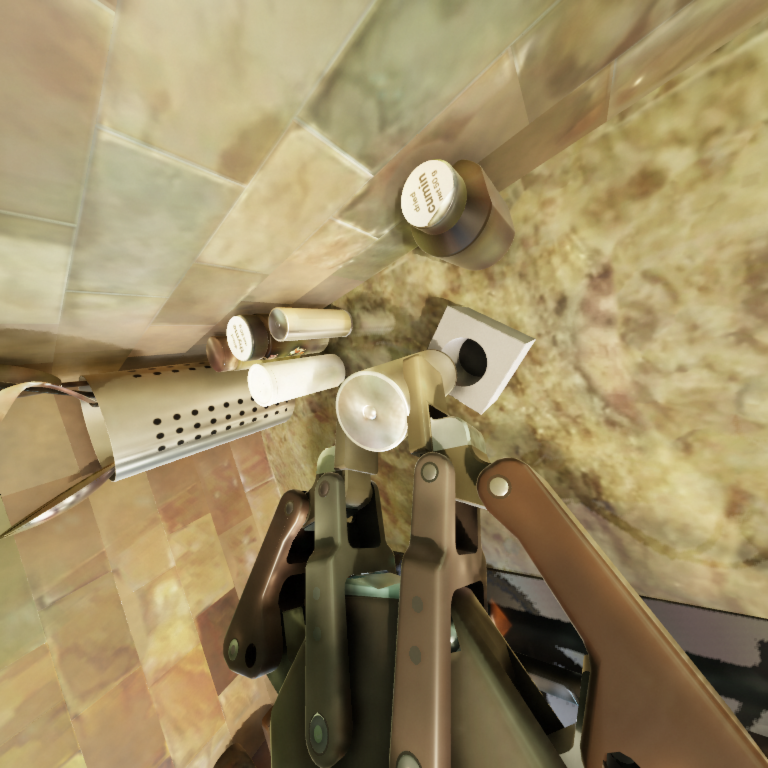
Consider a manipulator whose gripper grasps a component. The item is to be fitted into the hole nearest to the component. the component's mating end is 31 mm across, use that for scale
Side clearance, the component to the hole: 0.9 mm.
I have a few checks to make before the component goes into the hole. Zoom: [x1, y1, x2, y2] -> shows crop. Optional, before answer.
[260, 240, 540, 520]
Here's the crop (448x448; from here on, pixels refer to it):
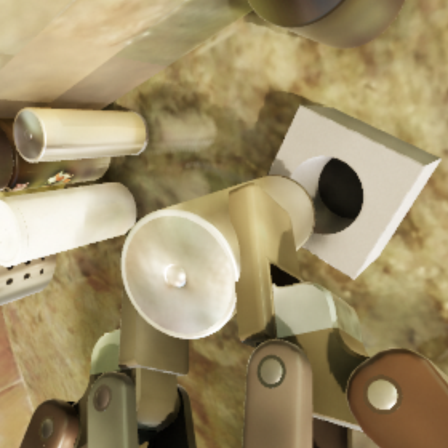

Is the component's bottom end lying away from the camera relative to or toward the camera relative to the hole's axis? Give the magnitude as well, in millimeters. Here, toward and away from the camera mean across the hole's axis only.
Away, 10.4 mm

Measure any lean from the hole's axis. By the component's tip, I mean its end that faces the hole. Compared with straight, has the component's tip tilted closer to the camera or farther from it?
Farther from the camera.

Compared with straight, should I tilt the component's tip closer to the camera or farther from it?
Closer to the camera.

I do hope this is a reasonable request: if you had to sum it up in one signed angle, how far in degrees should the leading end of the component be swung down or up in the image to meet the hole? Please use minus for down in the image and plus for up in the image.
-3°
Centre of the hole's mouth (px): [322, 195]
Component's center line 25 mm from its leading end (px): [253, 227]
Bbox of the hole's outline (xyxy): [286, 156, 363, 234]
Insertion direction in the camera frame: [0.57, -0.19, 0.80]
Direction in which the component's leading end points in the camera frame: [0.44, -0.20, 0.88]
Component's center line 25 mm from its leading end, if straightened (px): [243, 227]
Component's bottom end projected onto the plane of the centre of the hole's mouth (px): [301, 205]
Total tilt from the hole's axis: 9°
